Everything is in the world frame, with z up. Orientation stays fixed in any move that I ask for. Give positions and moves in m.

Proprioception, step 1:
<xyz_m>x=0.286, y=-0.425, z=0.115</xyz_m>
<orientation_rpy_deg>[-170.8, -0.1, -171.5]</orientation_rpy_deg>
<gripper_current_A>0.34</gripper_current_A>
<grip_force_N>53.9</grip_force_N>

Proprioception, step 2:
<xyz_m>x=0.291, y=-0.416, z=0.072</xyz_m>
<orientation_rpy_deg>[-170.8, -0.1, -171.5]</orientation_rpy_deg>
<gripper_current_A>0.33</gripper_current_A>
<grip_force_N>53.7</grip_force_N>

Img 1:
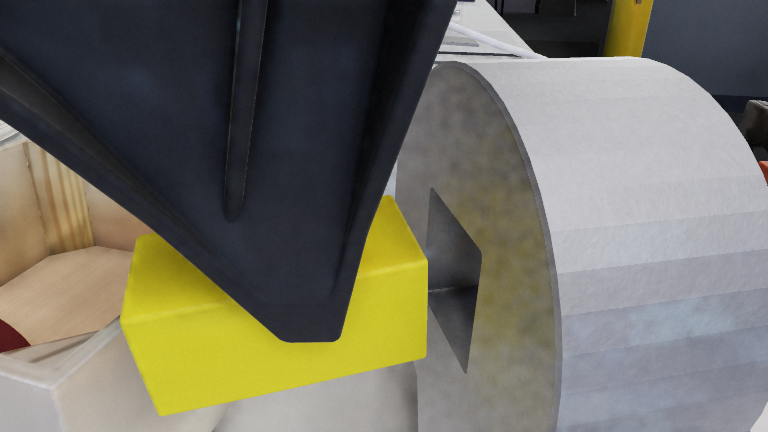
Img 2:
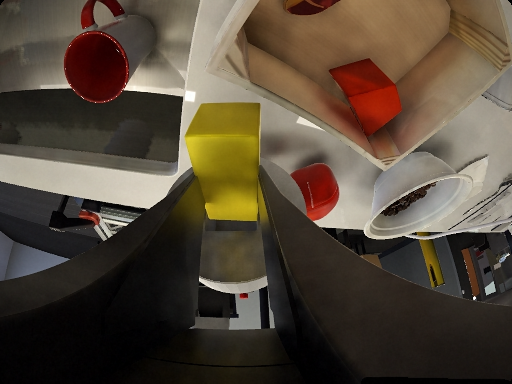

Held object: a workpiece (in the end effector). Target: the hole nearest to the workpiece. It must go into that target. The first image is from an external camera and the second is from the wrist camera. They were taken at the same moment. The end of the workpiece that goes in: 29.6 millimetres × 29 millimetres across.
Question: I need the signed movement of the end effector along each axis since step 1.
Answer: x=0.005, y=0.009, z=-0.043
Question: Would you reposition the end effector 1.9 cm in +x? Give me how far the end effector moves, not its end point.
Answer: x=0.019, y=0.000, z=0.000
